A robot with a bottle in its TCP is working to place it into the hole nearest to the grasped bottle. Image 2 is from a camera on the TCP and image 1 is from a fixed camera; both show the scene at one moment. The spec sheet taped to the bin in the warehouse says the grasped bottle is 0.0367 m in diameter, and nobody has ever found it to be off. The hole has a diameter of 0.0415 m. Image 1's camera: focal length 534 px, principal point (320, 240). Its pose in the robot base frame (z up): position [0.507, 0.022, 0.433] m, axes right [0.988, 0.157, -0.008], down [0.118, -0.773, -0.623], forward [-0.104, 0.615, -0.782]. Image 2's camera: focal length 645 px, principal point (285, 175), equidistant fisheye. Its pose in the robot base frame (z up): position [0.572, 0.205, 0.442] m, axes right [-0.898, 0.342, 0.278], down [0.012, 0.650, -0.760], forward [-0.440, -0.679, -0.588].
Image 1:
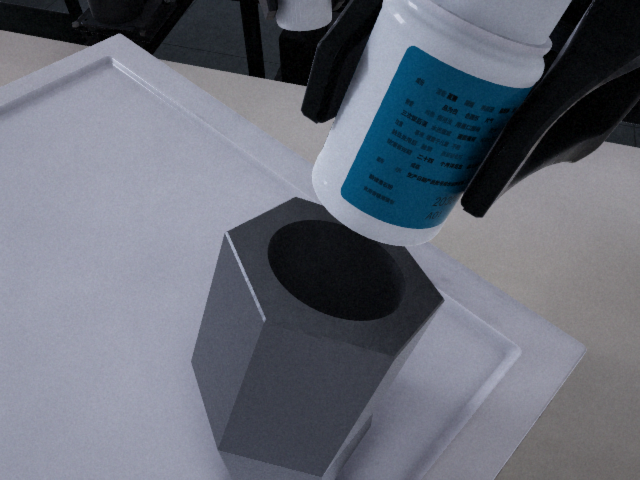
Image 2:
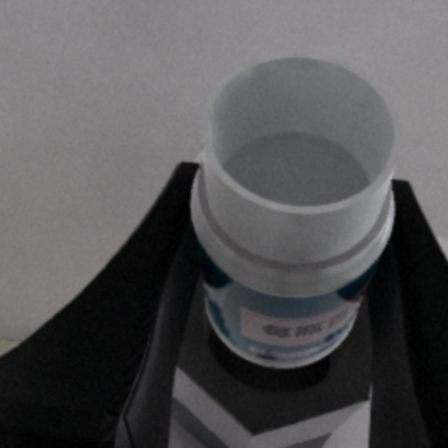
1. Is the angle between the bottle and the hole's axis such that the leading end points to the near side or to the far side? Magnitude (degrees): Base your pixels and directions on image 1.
2 degrees to the far side
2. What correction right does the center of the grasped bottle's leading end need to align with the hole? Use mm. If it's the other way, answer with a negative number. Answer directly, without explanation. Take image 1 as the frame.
-1.9
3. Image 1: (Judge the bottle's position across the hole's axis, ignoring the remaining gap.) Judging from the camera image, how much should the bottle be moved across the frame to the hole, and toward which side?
1.9 mm toward the left
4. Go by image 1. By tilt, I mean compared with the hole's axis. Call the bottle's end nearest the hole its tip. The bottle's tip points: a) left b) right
a
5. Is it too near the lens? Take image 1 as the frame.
No
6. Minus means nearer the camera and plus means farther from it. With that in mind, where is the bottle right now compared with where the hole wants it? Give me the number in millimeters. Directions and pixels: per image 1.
+2.0 mm
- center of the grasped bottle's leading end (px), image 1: (374, 201)
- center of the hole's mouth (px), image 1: (338, 265)
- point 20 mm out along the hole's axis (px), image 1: (362, 210)
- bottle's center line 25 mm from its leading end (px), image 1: (417, 120)
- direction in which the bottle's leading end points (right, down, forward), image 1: [-0.34, 0.72, 0.61]
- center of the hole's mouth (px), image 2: (279, 319)
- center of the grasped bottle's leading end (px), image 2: (281, 297)
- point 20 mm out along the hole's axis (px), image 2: (286, 293)
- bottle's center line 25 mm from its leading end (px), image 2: (287, 252)
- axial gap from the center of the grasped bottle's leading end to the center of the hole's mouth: 22.9 mm
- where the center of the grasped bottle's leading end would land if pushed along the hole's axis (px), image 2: (273, 327)
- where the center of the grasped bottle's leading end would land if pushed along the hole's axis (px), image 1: (345, 264)
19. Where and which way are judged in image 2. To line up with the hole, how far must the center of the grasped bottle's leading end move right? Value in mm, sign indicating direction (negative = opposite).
1.0
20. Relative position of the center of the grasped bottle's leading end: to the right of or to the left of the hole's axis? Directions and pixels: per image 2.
left
